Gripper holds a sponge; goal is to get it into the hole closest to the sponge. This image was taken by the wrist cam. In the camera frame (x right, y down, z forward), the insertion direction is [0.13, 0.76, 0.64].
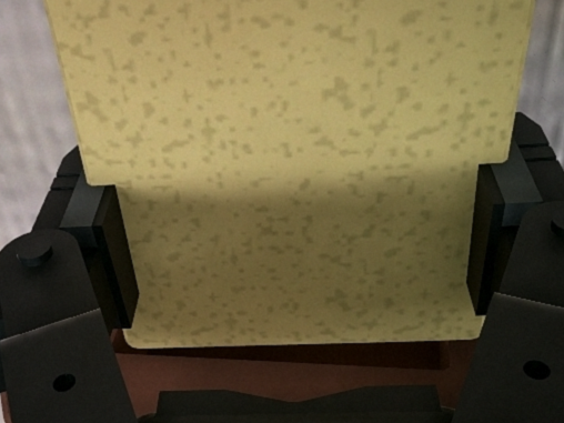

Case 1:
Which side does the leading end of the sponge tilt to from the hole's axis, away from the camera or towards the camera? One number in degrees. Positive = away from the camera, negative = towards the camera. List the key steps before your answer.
Leading end at [298, 297]
50 mm back along its center line: [284, 50]
If it were straight, that would be at [280, 61]
The difference has a component of 11.3 px away from the camera
At about 2.68 px/mm, that's 11.3 / 2.68 = 4.2 mm
Its rear end leans asin(4.2 / 50) = 5° that way, so its leading end points towards the camera
Answer: -5
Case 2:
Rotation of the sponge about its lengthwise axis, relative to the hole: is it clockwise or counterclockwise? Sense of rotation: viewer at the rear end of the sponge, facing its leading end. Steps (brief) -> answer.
Across its leading end, its midline runs from [140, 302] to [466, 291]
Matched to the hole, that would run from [144, 292] to [469, 303]
So it's rolled about 6° counterclockwise
Answer: Counterclockwise
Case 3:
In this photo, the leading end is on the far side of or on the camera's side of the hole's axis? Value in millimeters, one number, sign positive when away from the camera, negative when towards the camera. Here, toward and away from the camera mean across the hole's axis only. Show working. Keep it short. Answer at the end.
Leading end at [298, 297], hole at [280, 305]
Gap along the axis ≈ 4.8 mm
Pushed straight in, it lands at [300, 314]
Its miss has a component of 10.5 px towards the camera
Scale that way ≈ 3.36 px/mm
Offset = 10.5 / 3.36 = 3.1 mm
Answer: -3.1
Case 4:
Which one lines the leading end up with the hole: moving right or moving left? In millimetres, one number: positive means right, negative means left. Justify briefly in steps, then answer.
Leading end at [298, 297], hole at [280, 305]
Gap along the axis ≈ 4.8 mm
Pushed straight in, it lands at [300, 314]
Its miss has a component of 19.3 px right
Scale that way ≈ 4.88 px/mm
Offset = 19.3 / 4.88 = 4.0 mm
Answer: -4.0
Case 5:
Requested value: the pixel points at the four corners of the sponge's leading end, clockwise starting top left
[152, 260], [453, 248], [483, 343], [126, 351]
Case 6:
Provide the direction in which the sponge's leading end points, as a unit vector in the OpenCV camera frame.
[0.11, 0.81, 0.57]
